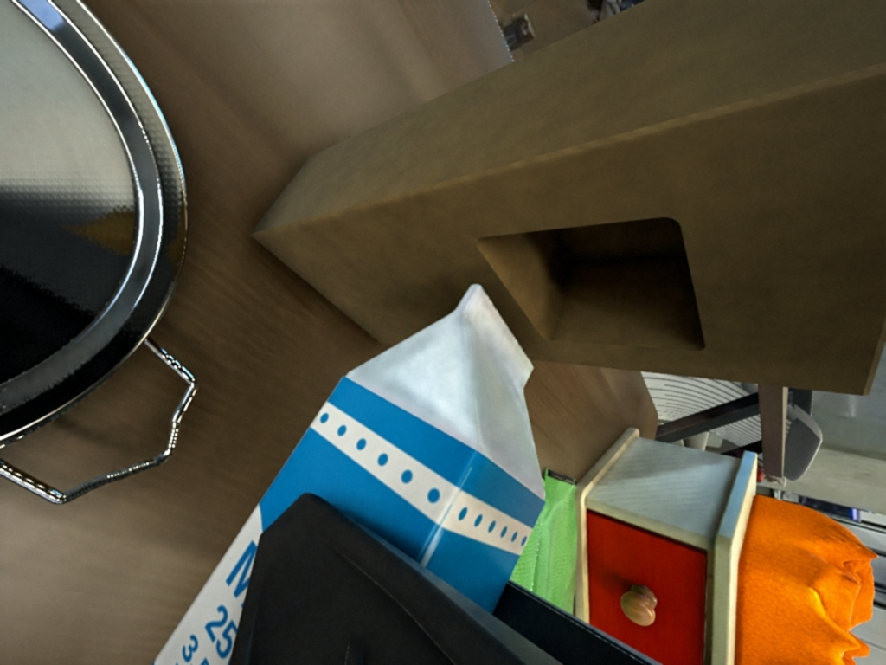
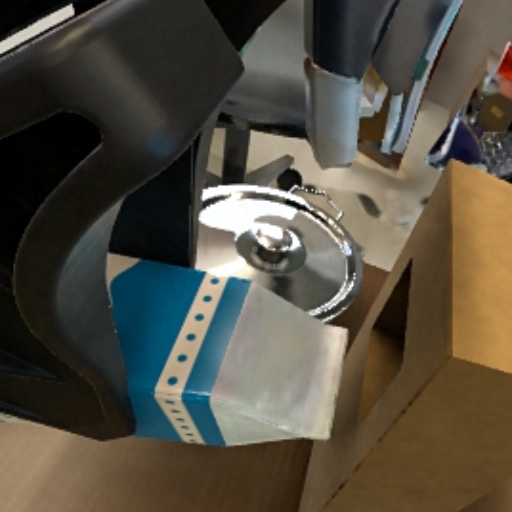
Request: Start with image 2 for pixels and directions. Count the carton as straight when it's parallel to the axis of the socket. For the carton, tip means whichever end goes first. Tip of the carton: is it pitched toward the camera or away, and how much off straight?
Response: Toward, 7.1°
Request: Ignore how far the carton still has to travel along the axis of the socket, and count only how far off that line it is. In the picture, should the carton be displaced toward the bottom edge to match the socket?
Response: No
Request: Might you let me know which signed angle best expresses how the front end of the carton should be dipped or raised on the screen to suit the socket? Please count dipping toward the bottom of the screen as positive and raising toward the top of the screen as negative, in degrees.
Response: +6.2°
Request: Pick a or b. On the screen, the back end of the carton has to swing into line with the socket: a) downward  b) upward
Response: b
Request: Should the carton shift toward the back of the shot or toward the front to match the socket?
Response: Toward the front
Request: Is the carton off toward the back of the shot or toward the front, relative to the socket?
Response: Toward the back
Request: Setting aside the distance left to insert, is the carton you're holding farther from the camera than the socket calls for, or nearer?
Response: Farther
